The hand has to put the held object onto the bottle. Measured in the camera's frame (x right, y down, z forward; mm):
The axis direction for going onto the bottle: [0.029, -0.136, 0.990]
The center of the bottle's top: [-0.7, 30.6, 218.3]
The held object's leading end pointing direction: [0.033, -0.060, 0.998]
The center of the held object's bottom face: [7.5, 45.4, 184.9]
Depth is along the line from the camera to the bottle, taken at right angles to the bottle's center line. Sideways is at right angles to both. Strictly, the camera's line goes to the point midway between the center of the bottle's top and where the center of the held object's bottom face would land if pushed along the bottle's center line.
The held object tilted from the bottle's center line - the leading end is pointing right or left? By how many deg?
0°
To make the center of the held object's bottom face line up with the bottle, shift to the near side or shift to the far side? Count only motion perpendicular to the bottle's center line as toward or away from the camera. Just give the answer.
near side
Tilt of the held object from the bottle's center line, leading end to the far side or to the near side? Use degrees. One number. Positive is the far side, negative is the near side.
4
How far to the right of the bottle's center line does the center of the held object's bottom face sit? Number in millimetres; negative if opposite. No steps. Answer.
9.5
